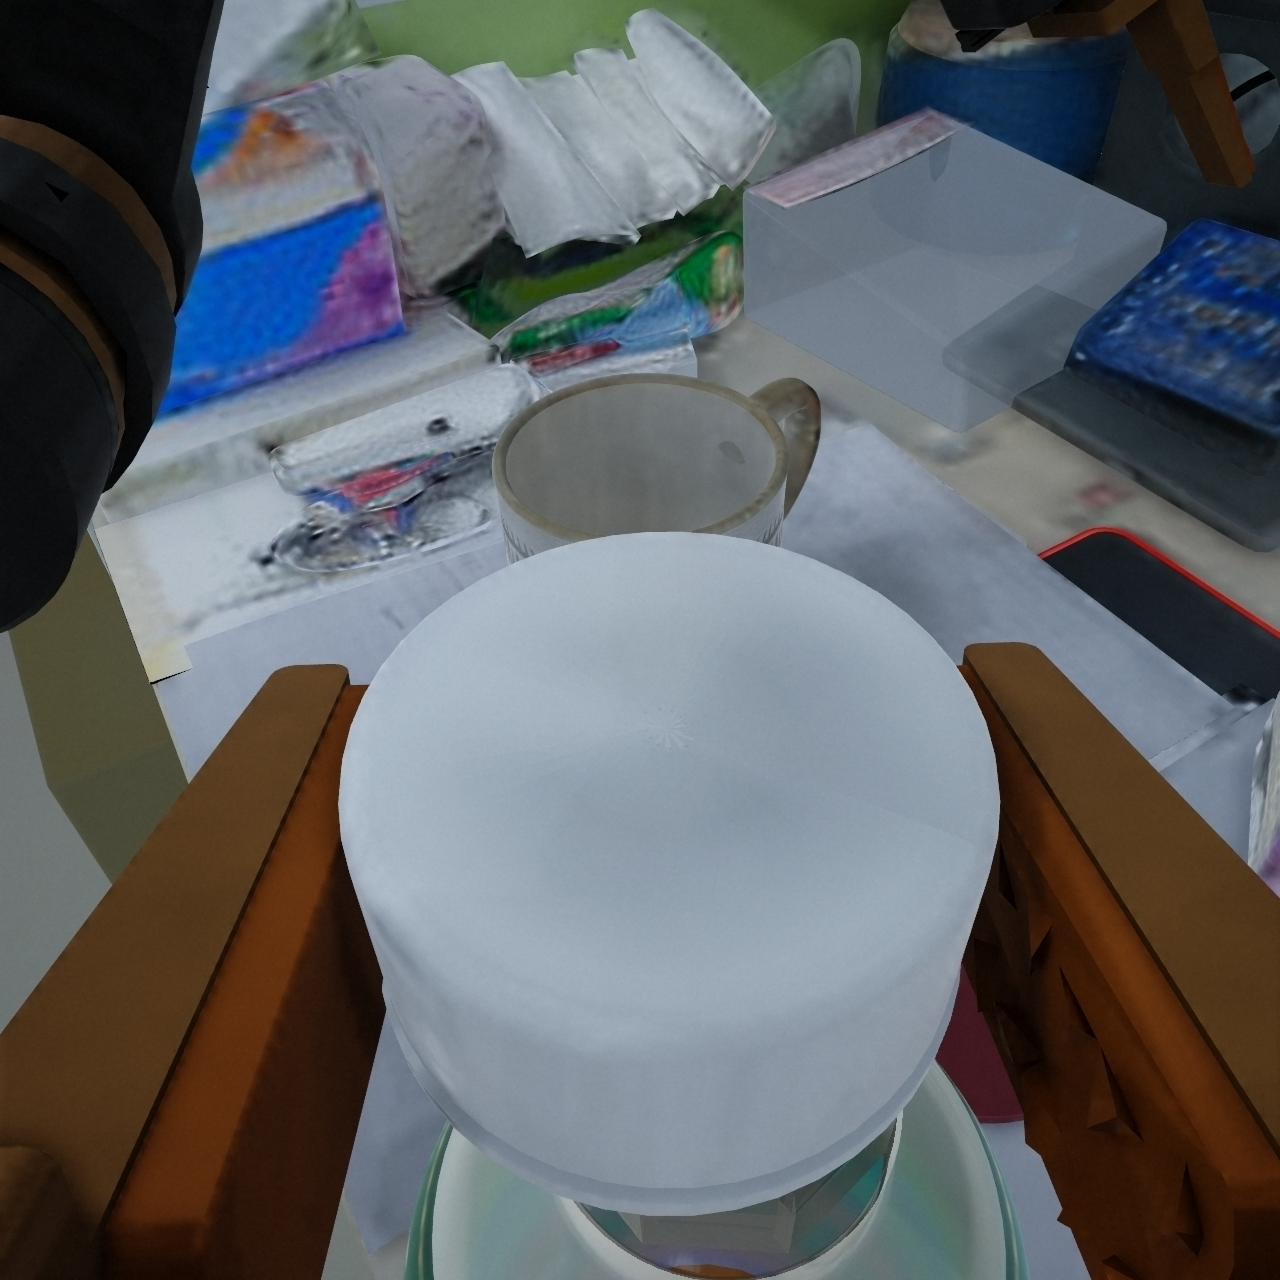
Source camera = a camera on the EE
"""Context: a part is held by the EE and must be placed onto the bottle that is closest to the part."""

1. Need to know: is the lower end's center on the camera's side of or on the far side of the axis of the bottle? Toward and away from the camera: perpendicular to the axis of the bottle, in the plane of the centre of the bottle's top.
Camera's side

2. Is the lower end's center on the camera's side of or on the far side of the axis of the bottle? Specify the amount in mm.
Camera's side, 3.5 mm

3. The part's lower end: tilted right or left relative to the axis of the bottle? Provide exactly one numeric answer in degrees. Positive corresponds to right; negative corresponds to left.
0

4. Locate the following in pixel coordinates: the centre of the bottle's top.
[720, 1030]

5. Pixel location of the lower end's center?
[667, 919]

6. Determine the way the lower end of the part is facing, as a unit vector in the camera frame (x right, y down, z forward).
[0.02, 0.70, 0.71]

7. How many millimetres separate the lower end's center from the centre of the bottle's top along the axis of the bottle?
20.2 mm

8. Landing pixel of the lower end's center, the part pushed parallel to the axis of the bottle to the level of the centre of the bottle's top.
[670, 1078]
